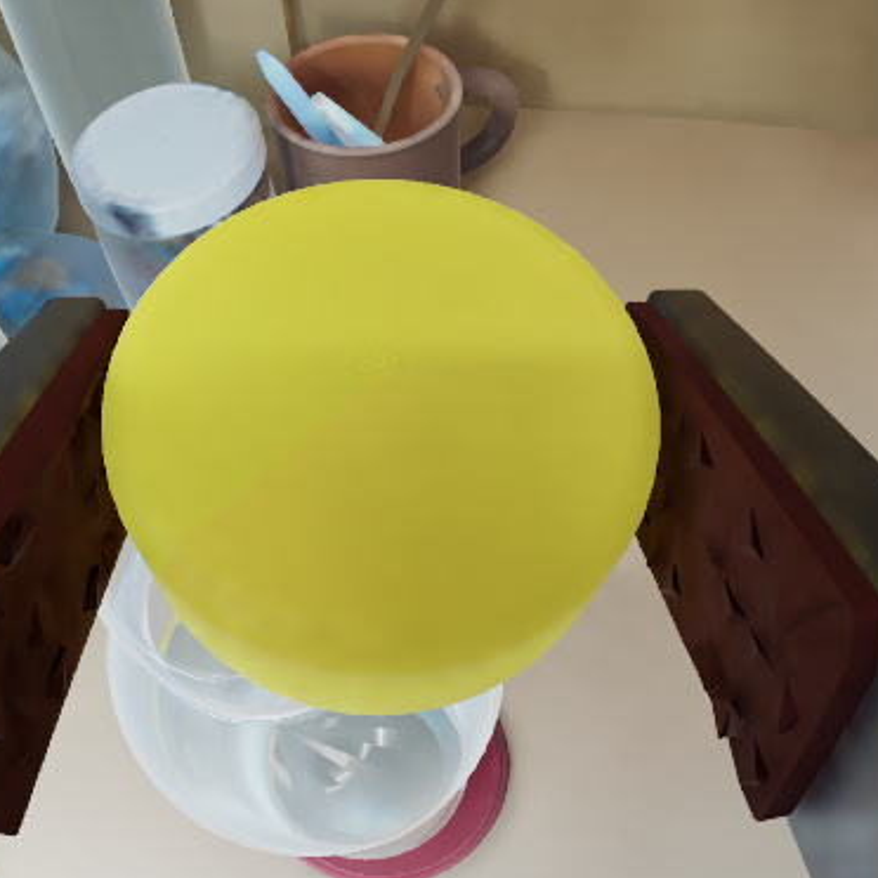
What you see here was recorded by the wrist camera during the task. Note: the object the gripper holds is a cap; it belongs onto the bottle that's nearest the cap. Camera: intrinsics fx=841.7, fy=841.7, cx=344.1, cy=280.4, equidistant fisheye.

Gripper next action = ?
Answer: Swing the cap's top 4° left and 3° to the far side, pivoting on its lower end. Move the cap 15.3 mm left and 11.5 mm to the far side. Then push it straight on.

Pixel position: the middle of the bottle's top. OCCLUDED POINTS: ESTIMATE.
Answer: [235, 541]

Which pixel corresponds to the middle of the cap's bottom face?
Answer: [378, 479]

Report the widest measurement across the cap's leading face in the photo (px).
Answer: 471 px

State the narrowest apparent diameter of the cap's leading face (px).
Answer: 426 px

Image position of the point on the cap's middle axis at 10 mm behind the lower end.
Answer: [380, 423]

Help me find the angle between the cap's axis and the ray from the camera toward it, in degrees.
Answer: 25°

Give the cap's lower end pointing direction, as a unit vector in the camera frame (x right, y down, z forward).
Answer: [0.01, 0.62, 0.79]

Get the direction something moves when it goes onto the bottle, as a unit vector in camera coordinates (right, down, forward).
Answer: [0.09, 0.64, 0.77]

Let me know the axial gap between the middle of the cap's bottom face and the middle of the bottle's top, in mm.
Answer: 26.9 mm

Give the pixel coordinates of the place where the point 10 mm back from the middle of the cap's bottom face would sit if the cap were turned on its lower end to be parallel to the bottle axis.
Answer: [369, 420]

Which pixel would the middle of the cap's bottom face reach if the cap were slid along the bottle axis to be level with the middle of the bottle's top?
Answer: [392, 582]
